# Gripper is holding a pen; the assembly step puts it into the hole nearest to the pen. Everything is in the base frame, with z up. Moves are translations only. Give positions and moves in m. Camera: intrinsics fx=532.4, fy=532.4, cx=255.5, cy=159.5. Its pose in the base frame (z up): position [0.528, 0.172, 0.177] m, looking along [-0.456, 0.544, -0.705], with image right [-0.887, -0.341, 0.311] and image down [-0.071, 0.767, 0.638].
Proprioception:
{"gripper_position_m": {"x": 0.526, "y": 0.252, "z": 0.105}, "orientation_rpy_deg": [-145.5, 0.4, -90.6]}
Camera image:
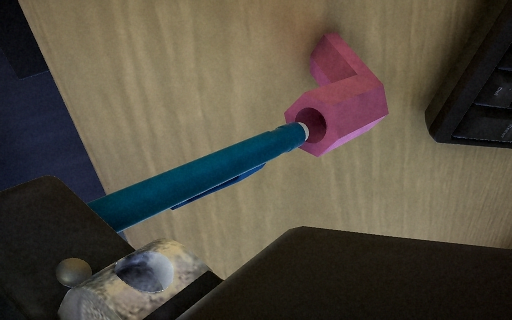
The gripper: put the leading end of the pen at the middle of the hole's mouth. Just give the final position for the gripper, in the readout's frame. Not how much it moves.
{"x": 0.524, "y": 0.250, "z": 0.105}

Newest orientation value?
[-145.5, 0.4, -90.6]
